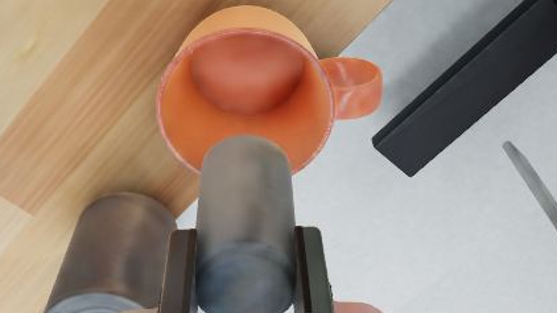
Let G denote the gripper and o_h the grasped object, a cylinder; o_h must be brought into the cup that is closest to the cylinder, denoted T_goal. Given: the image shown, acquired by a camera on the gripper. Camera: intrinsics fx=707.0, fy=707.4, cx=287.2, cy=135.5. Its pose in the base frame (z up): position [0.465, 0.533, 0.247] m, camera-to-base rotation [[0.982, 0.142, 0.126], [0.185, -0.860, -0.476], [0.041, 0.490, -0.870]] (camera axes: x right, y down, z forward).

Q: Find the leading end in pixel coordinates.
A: [246, 171]

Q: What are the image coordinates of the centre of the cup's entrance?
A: [246, 112]

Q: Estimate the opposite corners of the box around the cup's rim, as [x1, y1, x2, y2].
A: [162, 34, 329, 182]

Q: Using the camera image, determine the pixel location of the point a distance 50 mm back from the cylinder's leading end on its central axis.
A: [245, 280]

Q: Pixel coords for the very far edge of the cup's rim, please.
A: [244, 183]

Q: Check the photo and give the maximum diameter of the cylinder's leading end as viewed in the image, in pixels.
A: 90 px

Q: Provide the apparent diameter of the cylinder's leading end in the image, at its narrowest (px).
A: 75 px

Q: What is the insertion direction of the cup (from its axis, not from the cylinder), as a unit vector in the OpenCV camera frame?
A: [-0.04, -0.49, 0.87]

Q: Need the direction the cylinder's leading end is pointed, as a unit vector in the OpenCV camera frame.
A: [-0.05, -0.51, 0.86]

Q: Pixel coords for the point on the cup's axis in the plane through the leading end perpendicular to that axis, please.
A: [245, 137]

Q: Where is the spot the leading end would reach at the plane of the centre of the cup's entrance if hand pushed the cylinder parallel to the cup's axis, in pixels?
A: [246, 145]

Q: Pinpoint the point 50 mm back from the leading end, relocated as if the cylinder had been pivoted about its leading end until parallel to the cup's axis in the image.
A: [244, 277]

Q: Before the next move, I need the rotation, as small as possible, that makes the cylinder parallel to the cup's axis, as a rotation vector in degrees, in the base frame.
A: [-1, -1, 0]

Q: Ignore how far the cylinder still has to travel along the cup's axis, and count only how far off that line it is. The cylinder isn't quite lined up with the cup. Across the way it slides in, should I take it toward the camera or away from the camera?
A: toward

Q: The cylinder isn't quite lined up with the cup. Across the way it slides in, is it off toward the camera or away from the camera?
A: away

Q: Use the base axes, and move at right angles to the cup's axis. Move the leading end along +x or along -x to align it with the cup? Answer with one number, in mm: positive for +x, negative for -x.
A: -2

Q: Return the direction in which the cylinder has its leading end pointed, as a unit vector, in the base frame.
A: [-0.01, 0.02, -1.00]

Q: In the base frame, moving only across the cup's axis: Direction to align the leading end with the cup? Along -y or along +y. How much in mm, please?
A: +y, 12 mm
